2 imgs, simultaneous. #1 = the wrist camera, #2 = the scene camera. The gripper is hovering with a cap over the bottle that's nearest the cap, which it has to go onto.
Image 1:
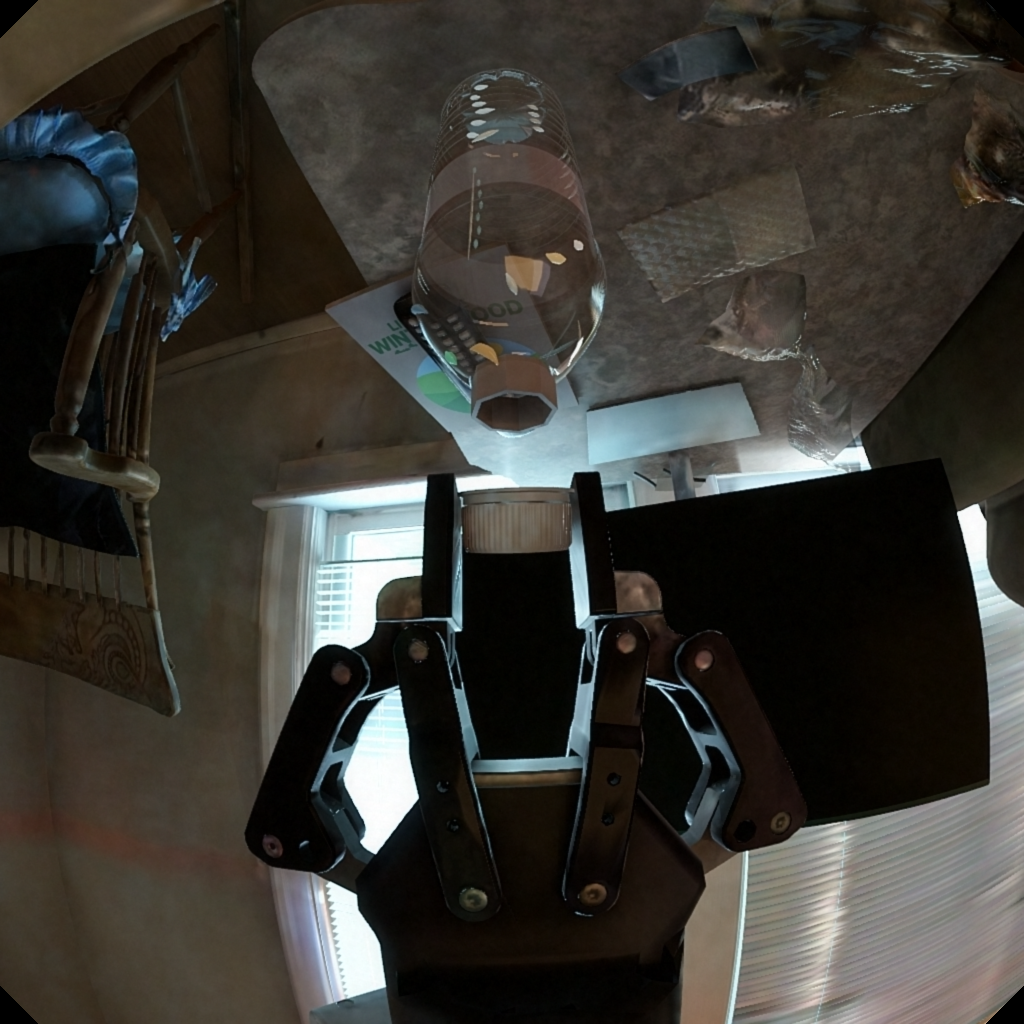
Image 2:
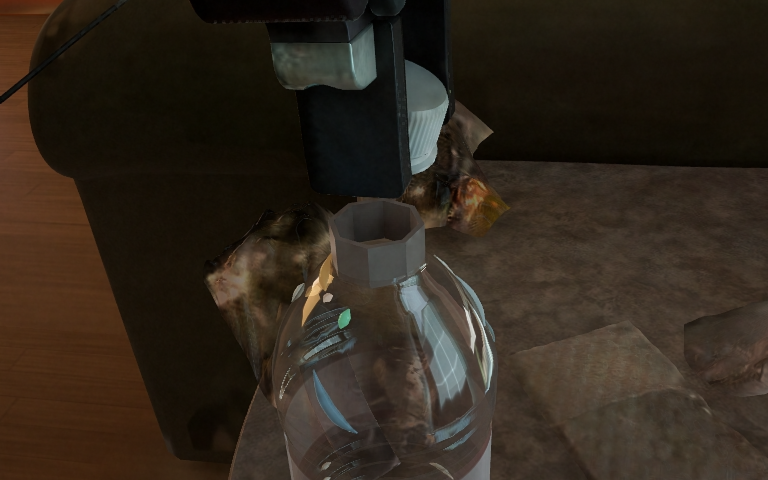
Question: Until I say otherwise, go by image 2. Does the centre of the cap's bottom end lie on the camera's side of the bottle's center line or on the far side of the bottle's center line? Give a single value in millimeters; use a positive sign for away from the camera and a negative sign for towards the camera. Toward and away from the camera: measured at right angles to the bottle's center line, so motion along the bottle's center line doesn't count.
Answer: 0
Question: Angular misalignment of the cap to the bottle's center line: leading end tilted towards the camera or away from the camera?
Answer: away
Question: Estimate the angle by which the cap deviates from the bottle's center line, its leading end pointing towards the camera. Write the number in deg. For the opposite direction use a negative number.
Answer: -6
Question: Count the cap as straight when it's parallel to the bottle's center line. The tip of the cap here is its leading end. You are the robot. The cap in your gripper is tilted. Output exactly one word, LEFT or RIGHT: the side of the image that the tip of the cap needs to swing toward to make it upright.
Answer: RIGHT
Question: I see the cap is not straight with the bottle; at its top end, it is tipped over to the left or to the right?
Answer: It is tipped to the right.
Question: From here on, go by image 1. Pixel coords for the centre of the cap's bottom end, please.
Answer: (515,490)
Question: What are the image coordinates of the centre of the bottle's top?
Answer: (513,413)
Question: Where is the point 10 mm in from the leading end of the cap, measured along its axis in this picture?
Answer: (516,528)
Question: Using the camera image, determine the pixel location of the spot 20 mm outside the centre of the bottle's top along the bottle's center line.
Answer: (516,479)
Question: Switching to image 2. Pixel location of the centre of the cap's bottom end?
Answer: (373,139)
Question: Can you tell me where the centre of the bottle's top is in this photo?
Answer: (375,221)
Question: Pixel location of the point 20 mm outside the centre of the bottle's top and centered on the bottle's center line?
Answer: (371,150)
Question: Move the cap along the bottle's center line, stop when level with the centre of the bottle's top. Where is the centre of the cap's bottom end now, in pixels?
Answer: (378,222)
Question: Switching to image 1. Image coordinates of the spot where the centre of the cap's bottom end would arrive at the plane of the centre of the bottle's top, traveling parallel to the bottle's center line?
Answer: (513,414)
